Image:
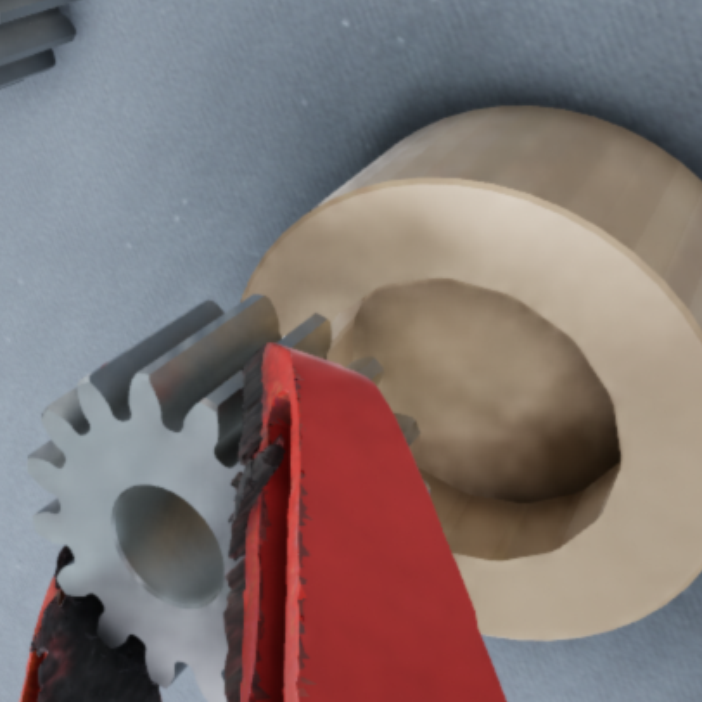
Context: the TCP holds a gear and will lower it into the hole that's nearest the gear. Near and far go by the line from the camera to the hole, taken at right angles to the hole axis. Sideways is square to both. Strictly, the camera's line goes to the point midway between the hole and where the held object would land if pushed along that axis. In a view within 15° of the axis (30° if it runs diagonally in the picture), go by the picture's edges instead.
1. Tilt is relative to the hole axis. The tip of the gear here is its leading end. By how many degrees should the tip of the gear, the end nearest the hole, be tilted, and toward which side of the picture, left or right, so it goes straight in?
4° to the left
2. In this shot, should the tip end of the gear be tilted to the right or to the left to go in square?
It should be tilted to the left.
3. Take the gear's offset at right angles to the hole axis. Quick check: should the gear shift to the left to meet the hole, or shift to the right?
It should shift to the right.
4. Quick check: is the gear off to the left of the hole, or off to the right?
It's off to the left.
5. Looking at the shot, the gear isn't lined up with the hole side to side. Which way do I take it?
Right
